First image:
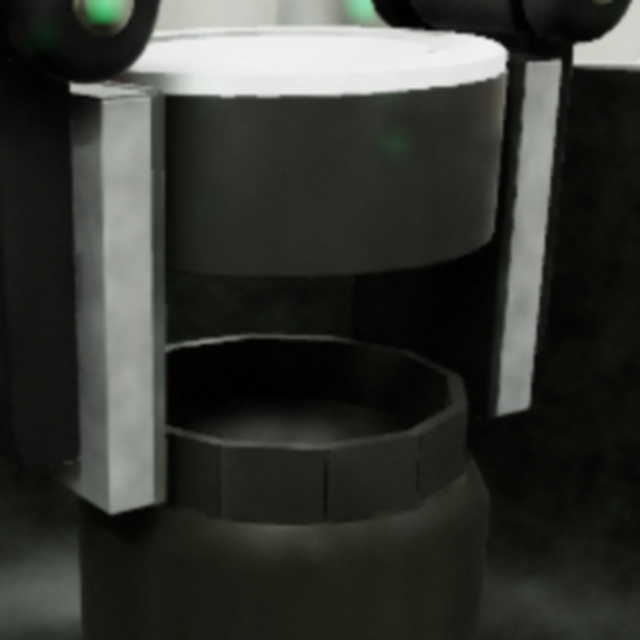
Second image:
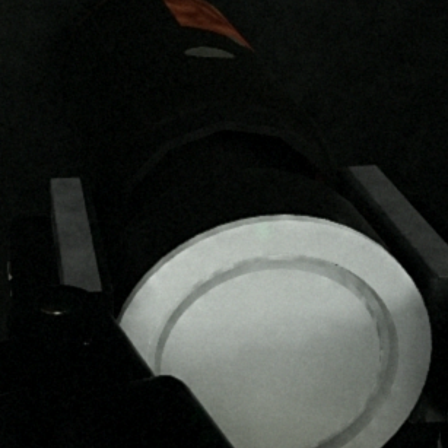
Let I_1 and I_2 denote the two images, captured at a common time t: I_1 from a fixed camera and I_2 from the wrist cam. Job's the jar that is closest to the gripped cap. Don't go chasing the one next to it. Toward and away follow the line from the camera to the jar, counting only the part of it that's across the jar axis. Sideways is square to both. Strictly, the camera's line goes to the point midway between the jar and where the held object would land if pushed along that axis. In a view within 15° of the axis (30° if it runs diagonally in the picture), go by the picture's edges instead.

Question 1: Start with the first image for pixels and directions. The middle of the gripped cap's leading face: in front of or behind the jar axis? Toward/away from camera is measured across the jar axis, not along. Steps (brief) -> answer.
The first image: leading end at (272, 226), jar at (283, 384)
The second image: leading end at (239, 300), jar at (227, 228)
Let g be the gap along the axis, d the offset away from the first image's camera, and s the offset to the right in the first image
s ≈ -1.4 mm
In the first image it looks 15.3 mm out along the axis: 0.95 g + 0.31 d = 15.3
In the second image it looks -3.0 mm across the axis (right is positive): -0.9 d - 0.45 s = -3.0
Solving: g = 14.8 mm, d = 4.0 mm
=> behind
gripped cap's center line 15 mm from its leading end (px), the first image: (276, 66)
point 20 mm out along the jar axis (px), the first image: (288, 179)
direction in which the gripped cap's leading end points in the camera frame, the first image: [0.02, 0.93, 0.37]
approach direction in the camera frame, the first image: [0.02, 0.93, 0.36]
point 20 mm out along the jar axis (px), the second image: (259, 293)
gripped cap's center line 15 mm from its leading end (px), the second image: (266, 359)
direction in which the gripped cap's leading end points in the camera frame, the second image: [-0.02, -0.36, 0.93]
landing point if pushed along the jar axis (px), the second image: (217, 252)
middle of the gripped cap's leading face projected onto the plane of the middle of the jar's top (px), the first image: (269, 371)
